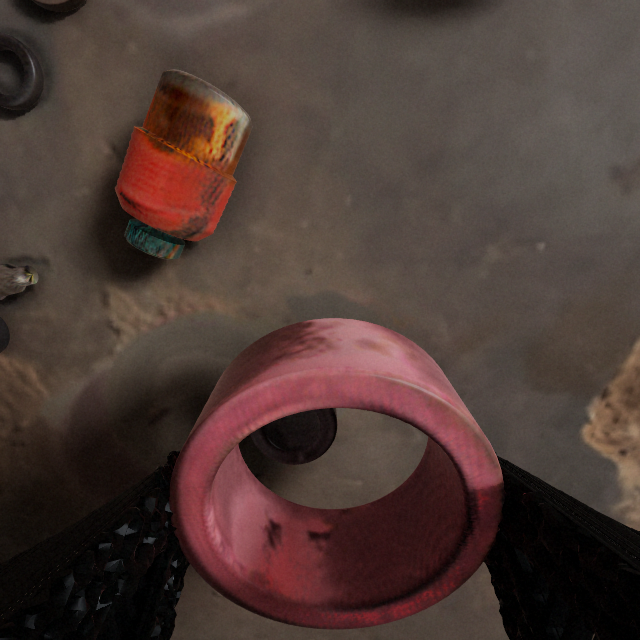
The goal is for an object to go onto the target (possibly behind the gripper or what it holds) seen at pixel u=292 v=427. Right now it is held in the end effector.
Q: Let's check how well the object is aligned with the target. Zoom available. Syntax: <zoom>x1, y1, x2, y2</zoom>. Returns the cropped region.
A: <zoom>110, 220, 490, 600</zoom>
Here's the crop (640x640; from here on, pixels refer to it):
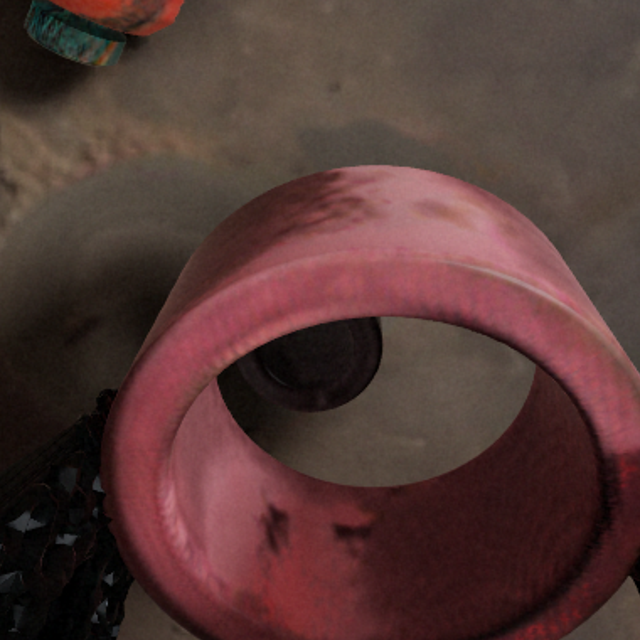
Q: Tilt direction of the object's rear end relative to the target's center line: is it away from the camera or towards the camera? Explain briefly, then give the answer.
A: Leading end at (374, 360)
20 mm back along its center line: (378, 451)
If it were straight, that would be at (378, 441)
The difference has a component of 10.4 px away from the camera
At about 6.25 px/mm, that's 10.4 / 6.25 = 1.7 mm
Its rear end leans asin(1.7 / 20) = 5° that way, so its leading end points towards the camera
=> away
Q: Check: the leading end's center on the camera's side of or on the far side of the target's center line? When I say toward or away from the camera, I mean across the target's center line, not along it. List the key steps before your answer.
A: Leading end at (374, 360), target at (307, 349)
Gap along the axis ≈ 9.4 mm
Pushed straight on, it lands at (373, 332)
Its miss has a component of 20.5 px towards the camera
Scale that way ≈ 4.91 px/mm
Offset = 20.5 / 4.91 = 4.2 mm
=> camera's side
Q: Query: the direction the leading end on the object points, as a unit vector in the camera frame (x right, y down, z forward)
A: [0.00, -0.33, 0.94]
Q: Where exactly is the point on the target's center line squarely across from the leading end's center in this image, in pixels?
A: (303, 378)
